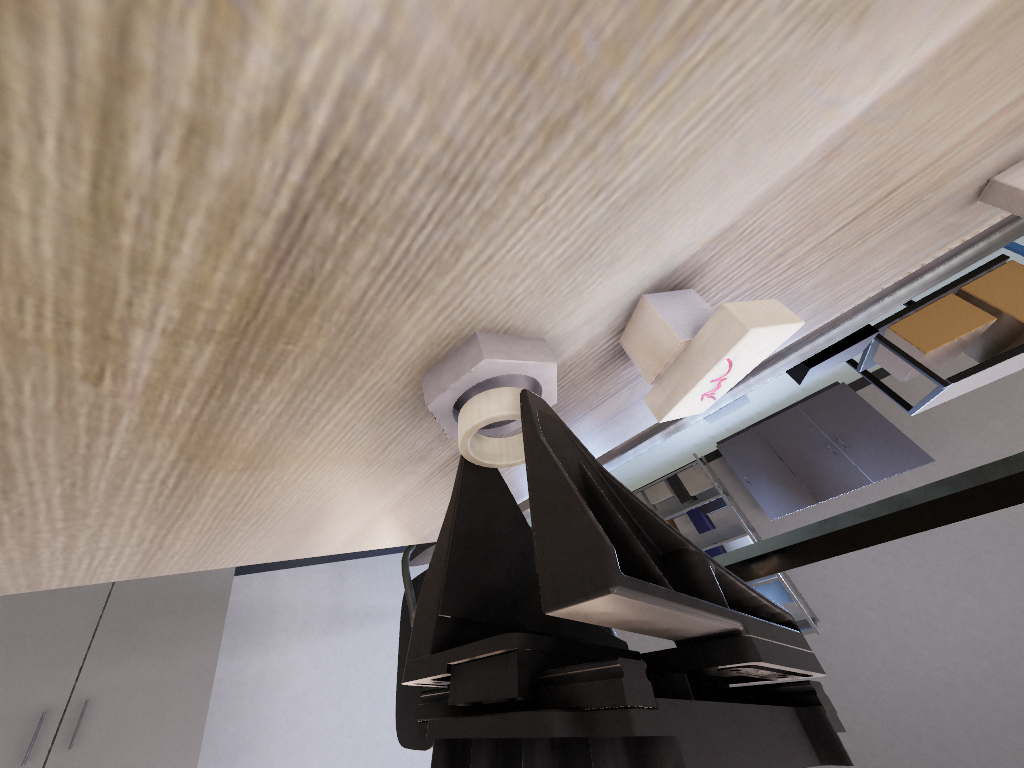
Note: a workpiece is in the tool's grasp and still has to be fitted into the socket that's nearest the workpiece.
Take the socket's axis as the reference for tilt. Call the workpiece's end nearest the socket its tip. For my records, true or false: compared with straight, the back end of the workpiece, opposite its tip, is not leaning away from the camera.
True
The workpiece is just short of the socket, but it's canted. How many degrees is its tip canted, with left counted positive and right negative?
-9°
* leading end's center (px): [503, 417]
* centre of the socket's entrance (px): [498, 404]
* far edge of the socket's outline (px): [505, 425]
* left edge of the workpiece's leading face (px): [459, 426]
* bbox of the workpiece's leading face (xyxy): [458, 386, 546, 443]
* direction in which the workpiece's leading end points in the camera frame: [-0.12, -0.71, 0.69]
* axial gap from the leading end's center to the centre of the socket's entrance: 7.8 mm
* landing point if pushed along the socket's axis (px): [498, 404]
